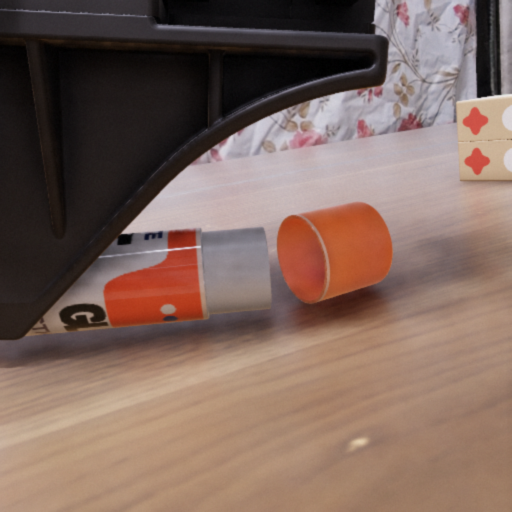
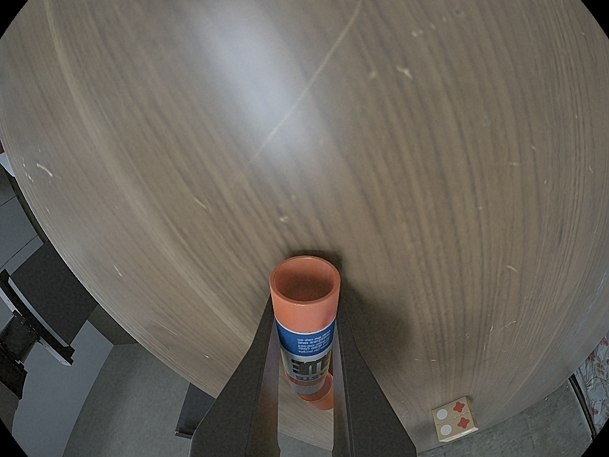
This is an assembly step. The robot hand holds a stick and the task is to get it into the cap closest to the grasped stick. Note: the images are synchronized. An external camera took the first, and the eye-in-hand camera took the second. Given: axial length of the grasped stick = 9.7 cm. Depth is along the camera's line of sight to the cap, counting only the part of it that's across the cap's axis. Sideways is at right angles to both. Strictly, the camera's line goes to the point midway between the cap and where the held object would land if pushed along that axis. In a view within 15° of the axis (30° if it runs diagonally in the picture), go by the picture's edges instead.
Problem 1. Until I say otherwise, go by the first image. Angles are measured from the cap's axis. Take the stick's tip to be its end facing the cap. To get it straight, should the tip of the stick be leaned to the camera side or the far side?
Lean it 23° to the far side.

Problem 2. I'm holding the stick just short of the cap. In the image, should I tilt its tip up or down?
Up
